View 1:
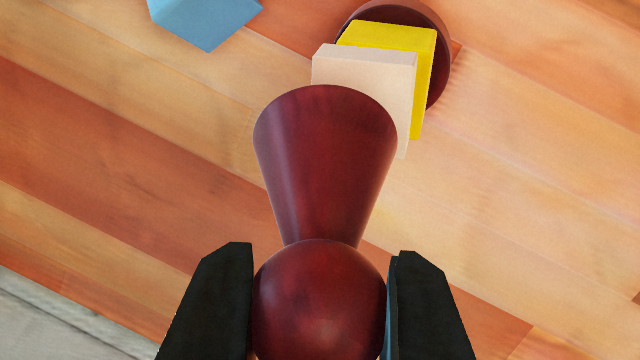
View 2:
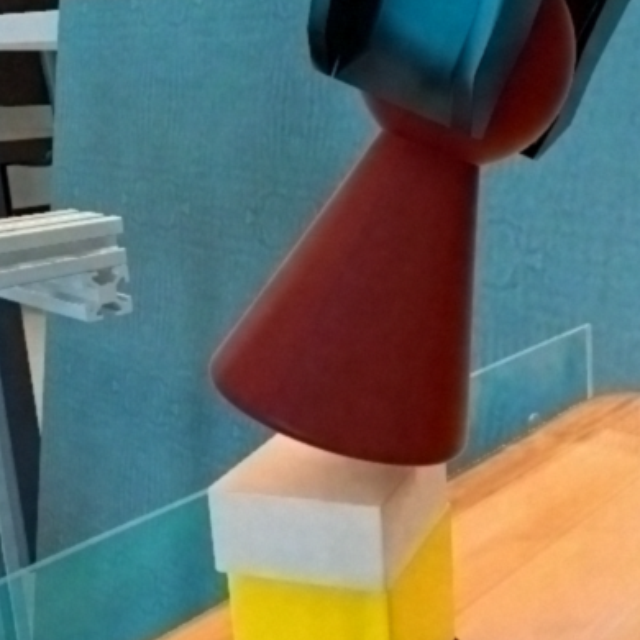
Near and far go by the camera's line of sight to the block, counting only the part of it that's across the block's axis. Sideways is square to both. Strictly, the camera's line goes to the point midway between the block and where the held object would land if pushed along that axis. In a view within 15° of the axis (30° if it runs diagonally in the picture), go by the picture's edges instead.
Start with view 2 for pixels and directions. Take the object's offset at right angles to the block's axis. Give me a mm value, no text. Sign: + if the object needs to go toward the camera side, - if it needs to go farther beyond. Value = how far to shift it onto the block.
-8.8

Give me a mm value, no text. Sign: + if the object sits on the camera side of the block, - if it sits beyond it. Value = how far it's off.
8.8

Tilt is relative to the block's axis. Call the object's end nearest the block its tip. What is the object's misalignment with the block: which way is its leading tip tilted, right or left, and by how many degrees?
Left, 22 degrees

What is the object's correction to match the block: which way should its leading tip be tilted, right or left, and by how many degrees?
Right, 22 degrees

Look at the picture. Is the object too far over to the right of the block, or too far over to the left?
right
